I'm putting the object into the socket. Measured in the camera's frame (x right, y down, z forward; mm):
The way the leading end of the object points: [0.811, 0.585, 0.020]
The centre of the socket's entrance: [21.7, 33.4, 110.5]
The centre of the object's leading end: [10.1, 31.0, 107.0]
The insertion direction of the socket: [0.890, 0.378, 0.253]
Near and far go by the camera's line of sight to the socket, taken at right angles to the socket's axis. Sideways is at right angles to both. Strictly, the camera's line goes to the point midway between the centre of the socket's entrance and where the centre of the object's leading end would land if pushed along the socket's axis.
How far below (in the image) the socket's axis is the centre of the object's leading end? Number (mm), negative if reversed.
2
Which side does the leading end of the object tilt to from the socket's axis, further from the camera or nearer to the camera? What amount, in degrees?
10° nearer
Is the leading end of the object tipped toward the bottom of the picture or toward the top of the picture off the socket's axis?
down
